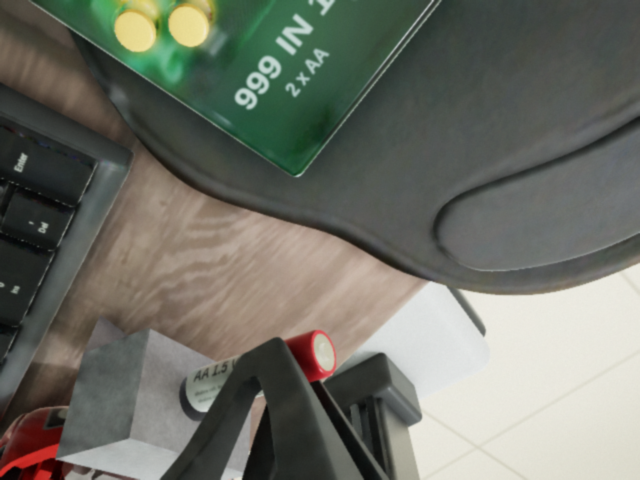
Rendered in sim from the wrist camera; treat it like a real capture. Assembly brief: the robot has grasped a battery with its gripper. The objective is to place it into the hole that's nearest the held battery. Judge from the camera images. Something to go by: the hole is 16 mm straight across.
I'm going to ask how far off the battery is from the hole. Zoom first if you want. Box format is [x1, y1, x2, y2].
[130, 260, 350, 480]
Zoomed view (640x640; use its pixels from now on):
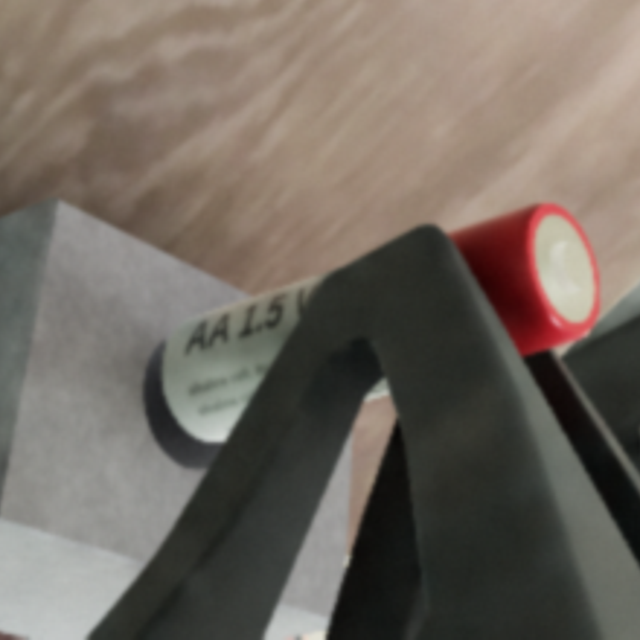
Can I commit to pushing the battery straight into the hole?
Not yet. Move the battery 2 mm toward the bottom of the picture and 7 mm to the far side. Then slide it straight in.
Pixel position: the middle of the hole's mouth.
(193, 399)
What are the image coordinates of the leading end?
(203, 379)
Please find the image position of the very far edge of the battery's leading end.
(244, 367)
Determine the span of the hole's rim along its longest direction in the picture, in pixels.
139 px
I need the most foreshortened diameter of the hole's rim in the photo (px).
95 px
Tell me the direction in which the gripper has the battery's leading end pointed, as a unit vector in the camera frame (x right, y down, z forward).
[-0.83, 0.35, 0.43]
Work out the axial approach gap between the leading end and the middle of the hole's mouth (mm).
8 mm
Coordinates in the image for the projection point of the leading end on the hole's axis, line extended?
(246, 383)
